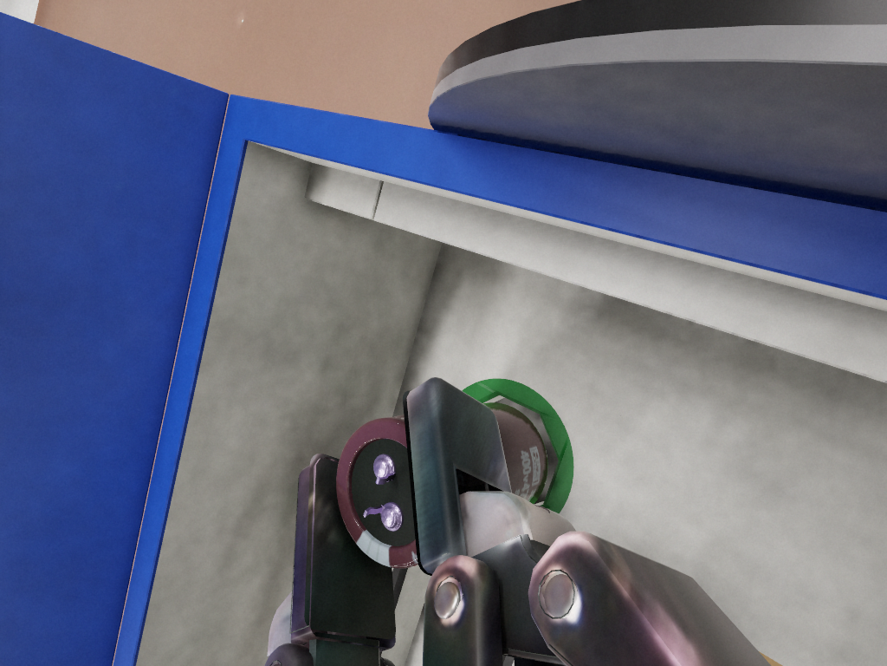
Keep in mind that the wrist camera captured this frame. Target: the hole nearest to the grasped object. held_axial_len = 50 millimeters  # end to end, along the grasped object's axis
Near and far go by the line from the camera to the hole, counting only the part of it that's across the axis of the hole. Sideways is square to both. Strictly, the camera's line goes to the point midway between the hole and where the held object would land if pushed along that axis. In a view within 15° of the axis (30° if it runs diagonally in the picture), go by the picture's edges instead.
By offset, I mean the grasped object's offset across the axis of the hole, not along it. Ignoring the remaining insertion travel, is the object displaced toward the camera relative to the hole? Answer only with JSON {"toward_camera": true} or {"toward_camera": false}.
{"toward_camera": true}
